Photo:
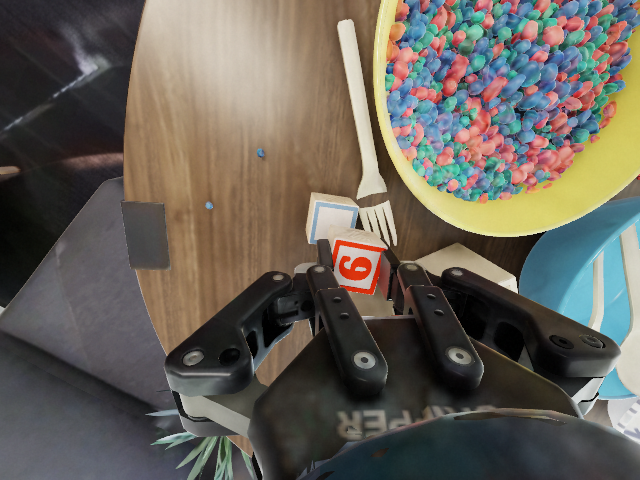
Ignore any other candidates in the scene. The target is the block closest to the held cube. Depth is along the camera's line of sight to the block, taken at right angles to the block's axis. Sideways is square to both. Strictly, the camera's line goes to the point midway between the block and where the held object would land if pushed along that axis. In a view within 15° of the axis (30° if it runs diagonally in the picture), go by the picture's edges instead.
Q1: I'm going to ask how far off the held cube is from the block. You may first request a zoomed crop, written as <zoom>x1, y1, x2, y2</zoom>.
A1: <zoom>270, 150, 410, 290</zoom>
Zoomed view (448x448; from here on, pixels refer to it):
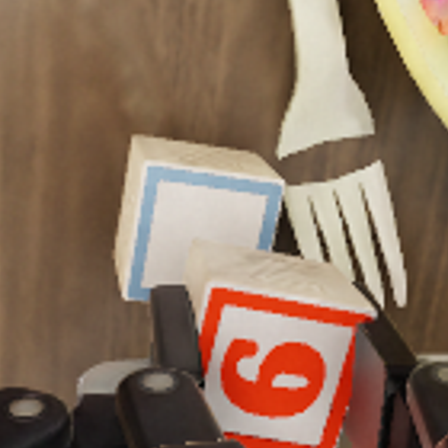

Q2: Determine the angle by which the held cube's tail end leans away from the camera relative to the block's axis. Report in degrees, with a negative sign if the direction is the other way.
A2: -4

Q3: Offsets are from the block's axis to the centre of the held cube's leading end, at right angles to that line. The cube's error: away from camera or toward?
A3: Away from the camera.

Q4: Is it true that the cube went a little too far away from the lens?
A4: Yes

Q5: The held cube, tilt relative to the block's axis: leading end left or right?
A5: right

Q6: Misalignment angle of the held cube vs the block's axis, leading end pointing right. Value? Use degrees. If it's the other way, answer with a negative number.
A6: +2

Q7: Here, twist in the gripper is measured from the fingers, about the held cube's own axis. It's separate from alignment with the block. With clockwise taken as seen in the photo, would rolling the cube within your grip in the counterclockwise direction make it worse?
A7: No

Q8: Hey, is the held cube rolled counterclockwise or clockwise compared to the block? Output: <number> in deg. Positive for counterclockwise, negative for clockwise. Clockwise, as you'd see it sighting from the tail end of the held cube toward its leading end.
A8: -3

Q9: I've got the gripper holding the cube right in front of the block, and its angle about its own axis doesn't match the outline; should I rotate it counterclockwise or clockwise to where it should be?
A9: Rotate it 3° counterclockwise.
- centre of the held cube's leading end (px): (247, 319)
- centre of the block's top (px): (204, 242)
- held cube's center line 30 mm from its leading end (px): (273, 378)
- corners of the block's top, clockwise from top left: (147, 164), (285, 184), (257, 314), (125, 299)
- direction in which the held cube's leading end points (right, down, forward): [-0.06, -0.30, 0.95]
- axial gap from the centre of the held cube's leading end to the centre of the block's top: 8 mm
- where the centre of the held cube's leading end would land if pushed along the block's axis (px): (239, 306)
